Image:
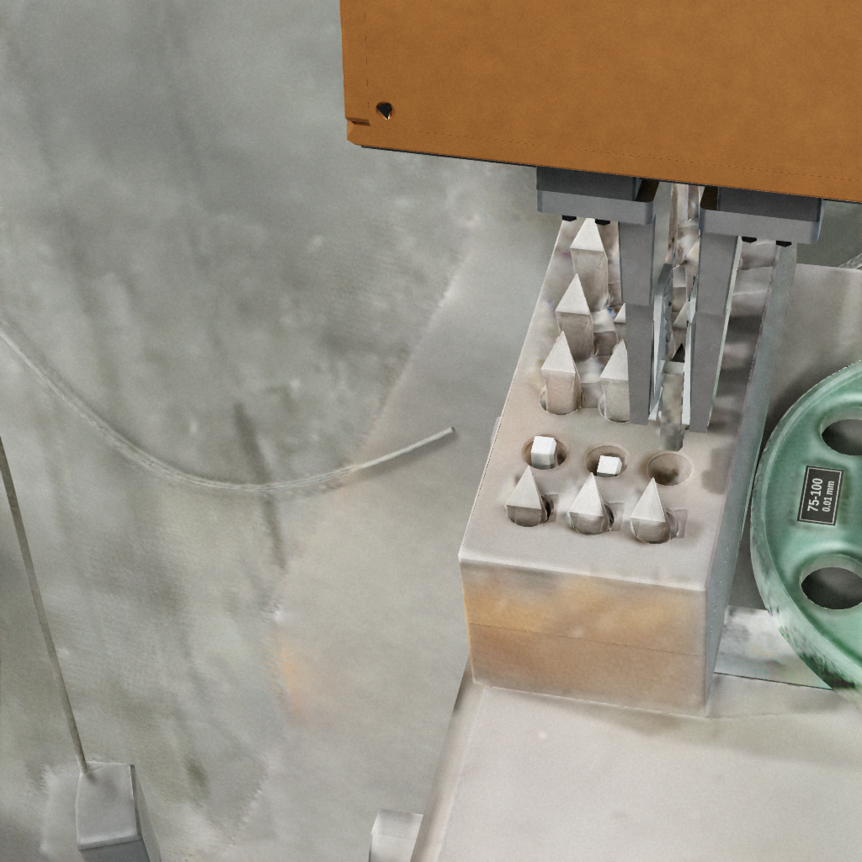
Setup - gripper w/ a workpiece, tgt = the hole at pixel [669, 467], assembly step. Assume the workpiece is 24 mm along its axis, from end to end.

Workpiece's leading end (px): [671, 444]
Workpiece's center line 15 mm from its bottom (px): [675, 396]
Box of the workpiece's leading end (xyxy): [658, 436, 684, 452]
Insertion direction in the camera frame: [0.08, 0.68, 0.73]
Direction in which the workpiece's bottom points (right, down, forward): [0.01, 0.82, 0.57]
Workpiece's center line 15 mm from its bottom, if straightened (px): [671, 404]
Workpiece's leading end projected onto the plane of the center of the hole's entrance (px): [671, 484]

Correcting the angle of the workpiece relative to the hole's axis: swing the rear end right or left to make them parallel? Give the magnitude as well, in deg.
3 degrees left

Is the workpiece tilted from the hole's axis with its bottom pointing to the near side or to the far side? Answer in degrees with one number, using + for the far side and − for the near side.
-12

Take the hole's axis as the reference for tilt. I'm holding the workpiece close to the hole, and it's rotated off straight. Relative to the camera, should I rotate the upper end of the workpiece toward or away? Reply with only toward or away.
toward

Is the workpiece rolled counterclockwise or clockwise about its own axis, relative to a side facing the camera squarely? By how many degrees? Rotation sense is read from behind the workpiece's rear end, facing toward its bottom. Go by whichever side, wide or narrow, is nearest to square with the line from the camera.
5 degrees clockwise

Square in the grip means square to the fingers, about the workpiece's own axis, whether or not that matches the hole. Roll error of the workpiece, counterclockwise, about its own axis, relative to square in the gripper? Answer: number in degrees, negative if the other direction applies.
2

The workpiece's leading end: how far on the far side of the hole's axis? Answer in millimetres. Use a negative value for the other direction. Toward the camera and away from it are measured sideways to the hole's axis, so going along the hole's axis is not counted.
-6.0

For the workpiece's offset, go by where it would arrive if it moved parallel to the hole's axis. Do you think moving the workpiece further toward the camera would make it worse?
Yes

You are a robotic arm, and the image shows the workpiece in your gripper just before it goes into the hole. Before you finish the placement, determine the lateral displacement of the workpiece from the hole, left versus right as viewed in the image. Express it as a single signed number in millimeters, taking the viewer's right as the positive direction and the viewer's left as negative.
+0.6 mm
